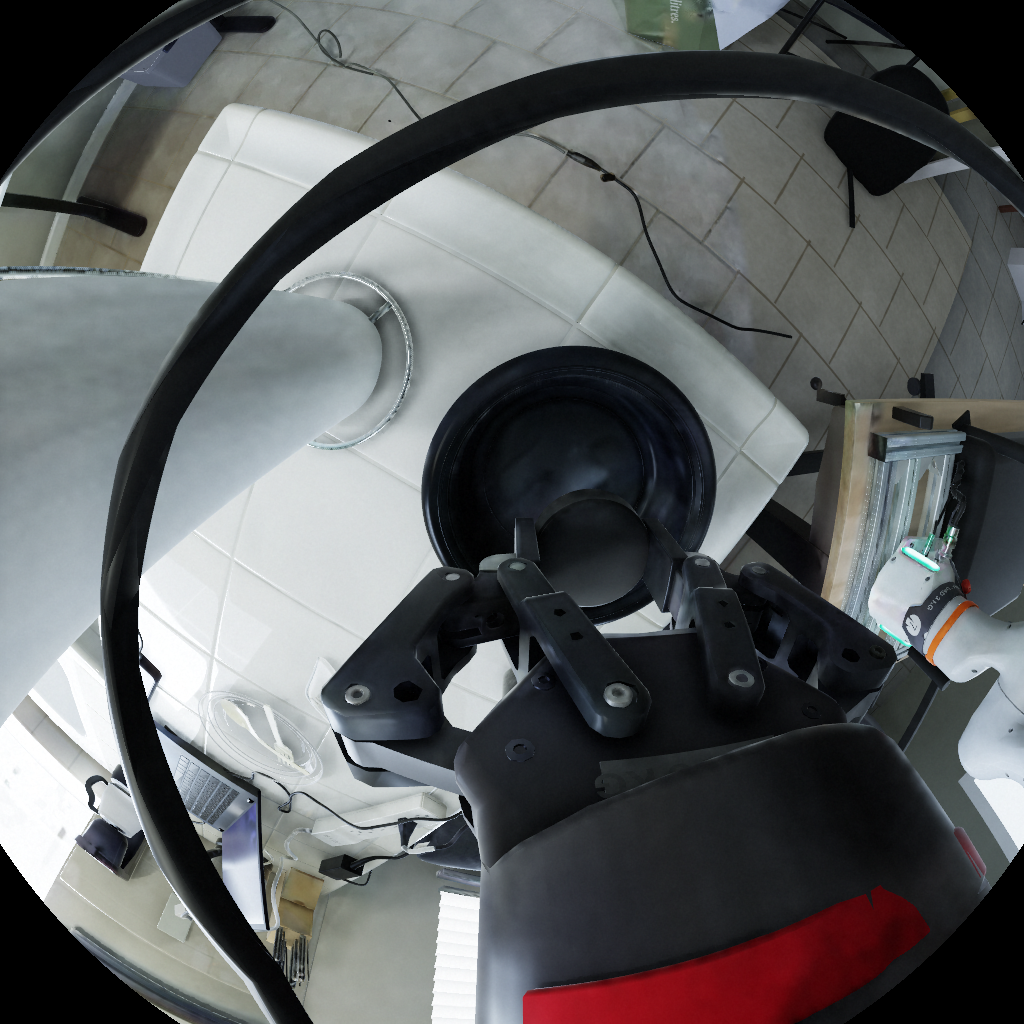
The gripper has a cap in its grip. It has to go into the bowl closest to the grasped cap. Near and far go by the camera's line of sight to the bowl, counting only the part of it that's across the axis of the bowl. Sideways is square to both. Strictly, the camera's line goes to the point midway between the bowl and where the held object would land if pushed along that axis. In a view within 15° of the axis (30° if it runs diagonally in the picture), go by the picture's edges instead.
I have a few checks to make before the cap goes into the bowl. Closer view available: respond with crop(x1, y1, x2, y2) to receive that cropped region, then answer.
crop(170, 200, 690, 720)
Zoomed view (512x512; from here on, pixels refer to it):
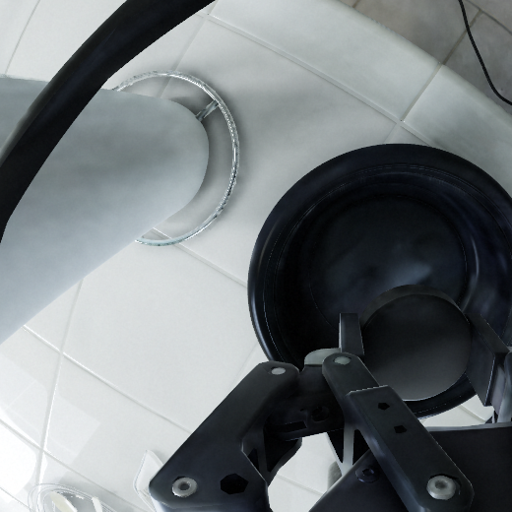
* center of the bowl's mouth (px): [399, 301]
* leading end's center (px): [410, 337]
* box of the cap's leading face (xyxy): [355, 283, 464, 384]
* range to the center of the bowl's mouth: 24.4 cm
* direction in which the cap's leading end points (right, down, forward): [0.00, -0.37, 0.93]
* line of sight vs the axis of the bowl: 22 deg
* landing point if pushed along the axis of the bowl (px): [389, 278]
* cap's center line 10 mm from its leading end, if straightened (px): [414, 348]
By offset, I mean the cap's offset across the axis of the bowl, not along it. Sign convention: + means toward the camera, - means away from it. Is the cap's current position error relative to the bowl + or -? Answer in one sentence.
The error is +.
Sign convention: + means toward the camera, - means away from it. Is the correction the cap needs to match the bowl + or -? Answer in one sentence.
The correction is -.
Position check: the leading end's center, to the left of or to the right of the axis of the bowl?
left
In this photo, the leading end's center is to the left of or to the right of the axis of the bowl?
left
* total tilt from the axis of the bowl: 0 deg
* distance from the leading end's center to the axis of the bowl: 15.4 mm
